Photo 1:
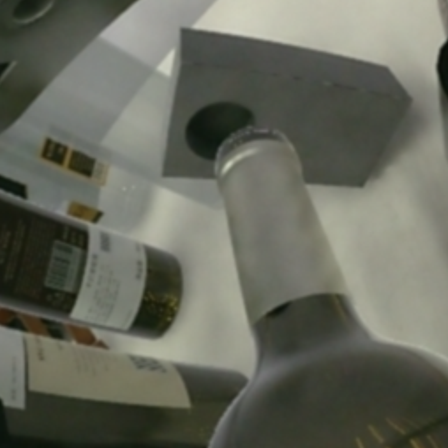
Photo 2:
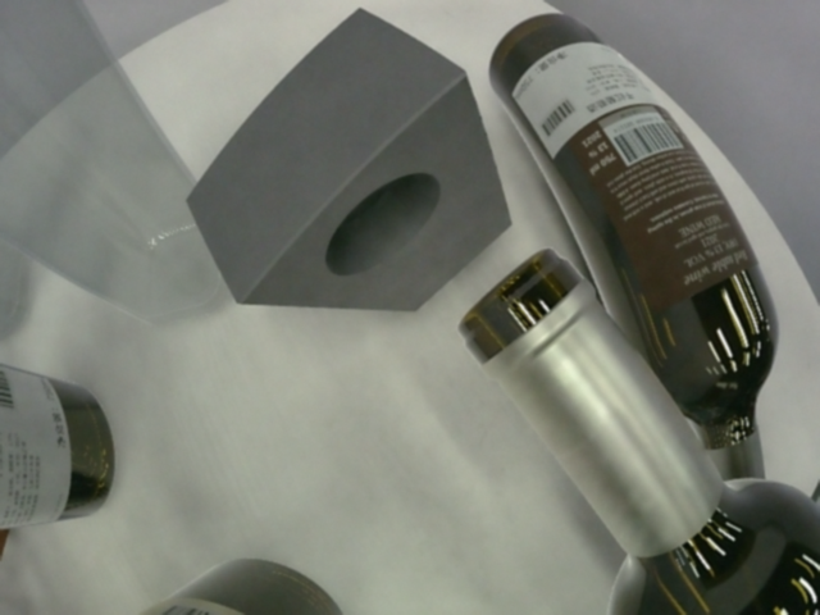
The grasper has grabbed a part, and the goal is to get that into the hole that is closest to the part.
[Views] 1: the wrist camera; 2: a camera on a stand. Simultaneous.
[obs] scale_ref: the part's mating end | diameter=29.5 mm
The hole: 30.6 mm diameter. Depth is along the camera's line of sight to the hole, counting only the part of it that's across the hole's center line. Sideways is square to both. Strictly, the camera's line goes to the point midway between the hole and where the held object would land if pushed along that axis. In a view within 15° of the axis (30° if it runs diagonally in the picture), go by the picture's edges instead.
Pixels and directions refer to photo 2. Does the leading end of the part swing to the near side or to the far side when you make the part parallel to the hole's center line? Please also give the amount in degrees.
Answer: 1° to the far side

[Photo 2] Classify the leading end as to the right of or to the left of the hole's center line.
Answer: right

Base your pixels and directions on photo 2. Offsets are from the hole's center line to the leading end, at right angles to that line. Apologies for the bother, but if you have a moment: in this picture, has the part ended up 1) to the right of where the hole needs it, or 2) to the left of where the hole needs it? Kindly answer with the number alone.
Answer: 1

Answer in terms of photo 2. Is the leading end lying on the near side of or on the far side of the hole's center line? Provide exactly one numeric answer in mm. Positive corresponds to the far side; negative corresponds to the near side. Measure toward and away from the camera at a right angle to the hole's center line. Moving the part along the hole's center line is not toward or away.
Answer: 6.1
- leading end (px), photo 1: (253, 154)
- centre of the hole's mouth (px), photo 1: (221, 132)
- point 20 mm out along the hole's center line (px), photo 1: (227, 164)
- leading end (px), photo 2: (502, 286)
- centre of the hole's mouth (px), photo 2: (385, 227)
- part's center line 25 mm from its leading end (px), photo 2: (575, 377)
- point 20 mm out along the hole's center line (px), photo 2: (444, 297)
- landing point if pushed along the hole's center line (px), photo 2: (428, 205)
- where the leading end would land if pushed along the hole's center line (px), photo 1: (243, 114)
